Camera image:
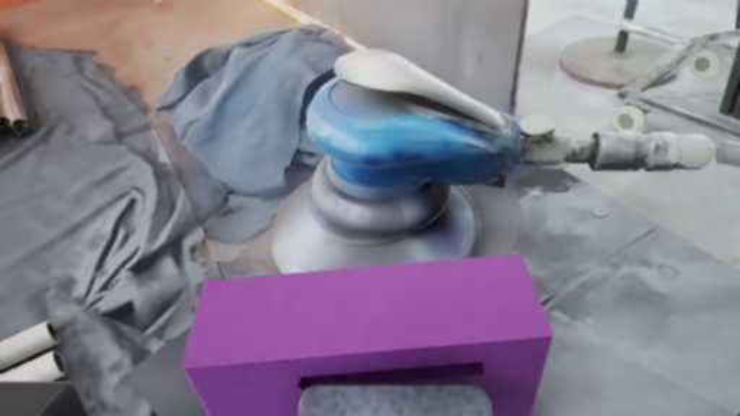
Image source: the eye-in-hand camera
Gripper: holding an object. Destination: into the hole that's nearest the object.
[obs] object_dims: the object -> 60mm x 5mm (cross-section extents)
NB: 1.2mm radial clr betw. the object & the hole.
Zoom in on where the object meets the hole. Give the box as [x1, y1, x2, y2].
[250, 66, 600, 416]
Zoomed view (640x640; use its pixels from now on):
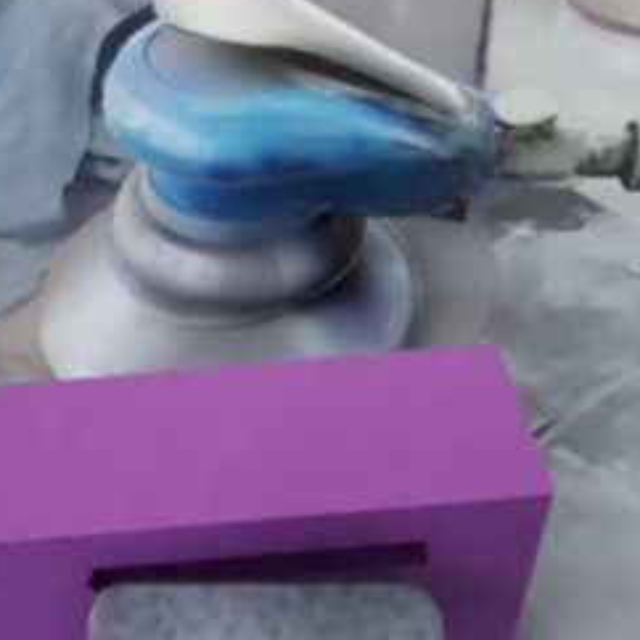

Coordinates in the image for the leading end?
(262, 579)

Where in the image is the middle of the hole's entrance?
(261, 566)

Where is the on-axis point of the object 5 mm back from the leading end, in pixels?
(263, 607)

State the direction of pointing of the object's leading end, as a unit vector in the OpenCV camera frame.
[0.01, -0.77, 0.63]

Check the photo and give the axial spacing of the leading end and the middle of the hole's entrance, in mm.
2.5

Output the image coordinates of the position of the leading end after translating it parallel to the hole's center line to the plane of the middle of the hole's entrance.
(261, 566)

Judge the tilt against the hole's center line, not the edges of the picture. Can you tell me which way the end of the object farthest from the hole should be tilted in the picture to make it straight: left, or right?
Right

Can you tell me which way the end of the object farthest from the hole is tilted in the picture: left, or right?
Left

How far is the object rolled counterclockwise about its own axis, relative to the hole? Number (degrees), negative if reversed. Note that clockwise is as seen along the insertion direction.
-1

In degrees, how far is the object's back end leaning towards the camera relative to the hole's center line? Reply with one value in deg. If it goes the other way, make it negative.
-10

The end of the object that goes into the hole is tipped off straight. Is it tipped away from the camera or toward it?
toward

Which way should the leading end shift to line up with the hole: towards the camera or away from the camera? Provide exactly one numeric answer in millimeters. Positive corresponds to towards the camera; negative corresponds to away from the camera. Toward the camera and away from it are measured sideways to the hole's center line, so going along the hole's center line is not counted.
-0.1
